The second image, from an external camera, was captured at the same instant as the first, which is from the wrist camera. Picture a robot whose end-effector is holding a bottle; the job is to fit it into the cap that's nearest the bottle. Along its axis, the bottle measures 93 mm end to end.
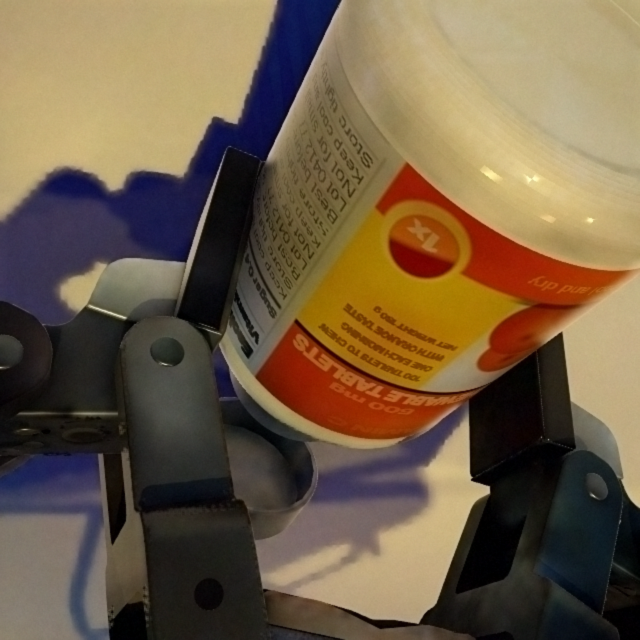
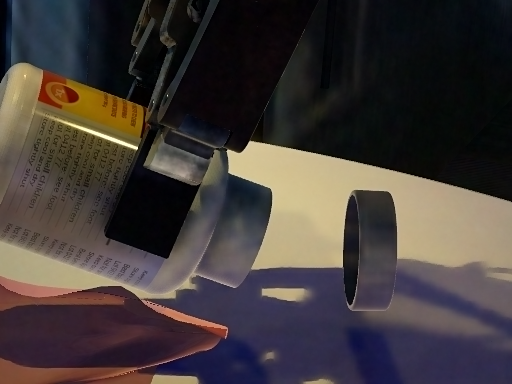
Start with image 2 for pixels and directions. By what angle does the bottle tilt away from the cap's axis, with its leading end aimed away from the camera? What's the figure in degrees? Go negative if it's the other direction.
8

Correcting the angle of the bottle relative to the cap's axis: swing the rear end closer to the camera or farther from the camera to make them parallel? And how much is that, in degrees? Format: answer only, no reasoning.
Farther, 8°

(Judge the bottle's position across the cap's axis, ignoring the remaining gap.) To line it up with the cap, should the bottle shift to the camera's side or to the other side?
the other side

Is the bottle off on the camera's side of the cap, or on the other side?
the camera's side

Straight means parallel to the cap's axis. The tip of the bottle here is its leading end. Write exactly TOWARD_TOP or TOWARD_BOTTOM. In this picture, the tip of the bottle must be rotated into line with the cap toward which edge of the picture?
TOWARD_TOP

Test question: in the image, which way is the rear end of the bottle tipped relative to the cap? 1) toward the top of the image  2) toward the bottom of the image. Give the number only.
1
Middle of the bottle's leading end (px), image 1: (299, 372)
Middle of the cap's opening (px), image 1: (252, 451)
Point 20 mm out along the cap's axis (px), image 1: (283, 401)
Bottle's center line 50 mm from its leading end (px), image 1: (403, 246)
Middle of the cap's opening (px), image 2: (351, 250)
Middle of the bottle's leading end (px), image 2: (251, 237)
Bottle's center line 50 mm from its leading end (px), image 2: (108, 186)
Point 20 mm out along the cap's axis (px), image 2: (291, 248)
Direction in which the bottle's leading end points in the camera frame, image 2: [0.92, 0.33, 0.22]
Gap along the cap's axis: 33.6 mm
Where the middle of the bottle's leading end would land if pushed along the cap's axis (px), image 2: (352, 240)
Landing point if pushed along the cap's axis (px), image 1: (244, 460)
